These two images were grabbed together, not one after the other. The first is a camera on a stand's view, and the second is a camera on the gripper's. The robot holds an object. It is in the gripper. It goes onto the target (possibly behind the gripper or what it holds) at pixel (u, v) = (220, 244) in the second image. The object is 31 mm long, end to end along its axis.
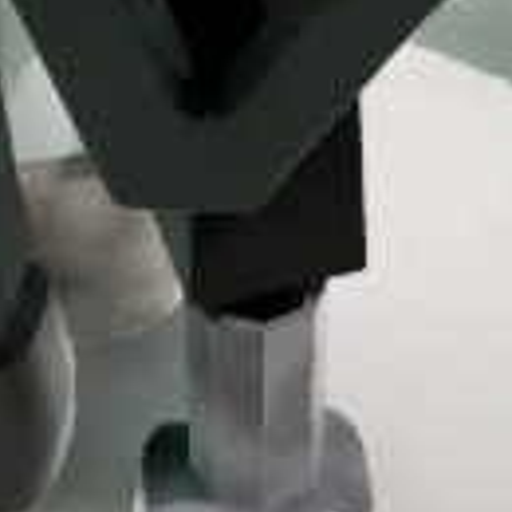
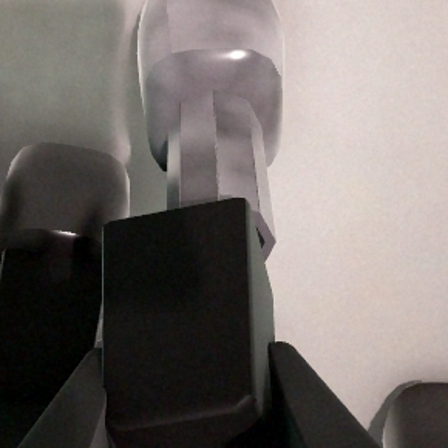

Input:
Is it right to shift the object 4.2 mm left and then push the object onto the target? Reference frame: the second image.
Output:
No. That move goes the wrong way. Shift the object 4.2 mm right. Then guide it straight on.

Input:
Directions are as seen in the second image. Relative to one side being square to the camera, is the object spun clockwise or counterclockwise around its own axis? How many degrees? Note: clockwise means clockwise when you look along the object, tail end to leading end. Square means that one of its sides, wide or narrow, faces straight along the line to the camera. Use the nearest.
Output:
12 deg counterclockwise

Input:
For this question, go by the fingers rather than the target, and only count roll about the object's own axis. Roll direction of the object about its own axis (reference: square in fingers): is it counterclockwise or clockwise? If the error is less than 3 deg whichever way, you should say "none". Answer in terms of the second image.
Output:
counterclockwise
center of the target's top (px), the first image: (256, 281)
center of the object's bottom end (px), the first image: (253, 225)
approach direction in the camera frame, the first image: [-0.01, 0.77, 0.64]
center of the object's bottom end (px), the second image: (190, 264)
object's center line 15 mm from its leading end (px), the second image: (191, 349)
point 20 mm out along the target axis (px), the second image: (226, 354)
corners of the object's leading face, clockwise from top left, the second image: (99, 223), (247, 194), (274, 302), (138, 326)
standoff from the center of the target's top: 4.0 mm
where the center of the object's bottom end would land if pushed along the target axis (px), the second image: (190, 244)
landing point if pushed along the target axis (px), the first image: (253, 252)
